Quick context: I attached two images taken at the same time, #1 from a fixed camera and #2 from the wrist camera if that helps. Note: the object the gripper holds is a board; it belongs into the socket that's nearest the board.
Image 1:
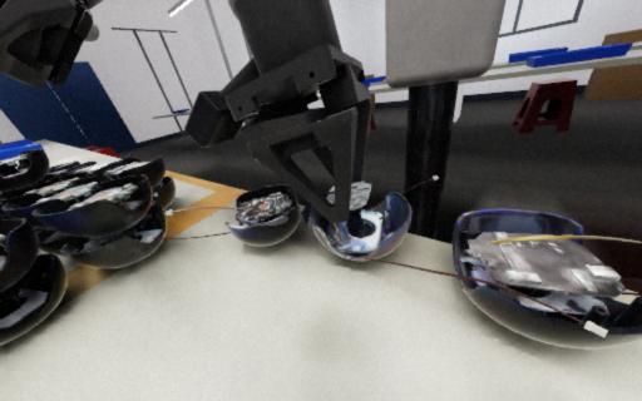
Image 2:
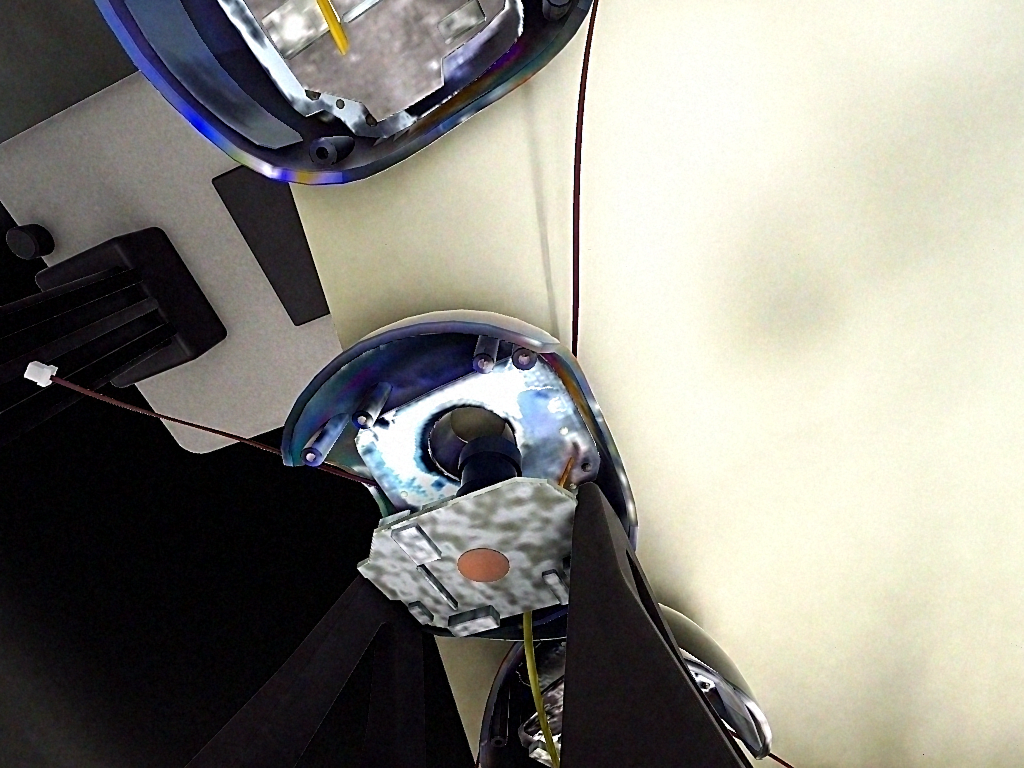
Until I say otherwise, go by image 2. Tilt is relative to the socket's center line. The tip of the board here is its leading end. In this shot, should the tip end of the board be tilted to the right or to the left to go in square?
It should be tilted to the right.
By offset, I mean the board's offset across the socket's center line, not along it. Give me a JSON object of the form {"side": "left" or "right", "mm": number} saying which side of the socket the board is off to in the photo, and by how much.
{"side": "right", "mm": 5.3}
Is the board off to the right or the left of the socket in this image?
The right
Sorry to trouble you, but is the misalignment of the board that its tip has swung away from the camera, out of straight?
No
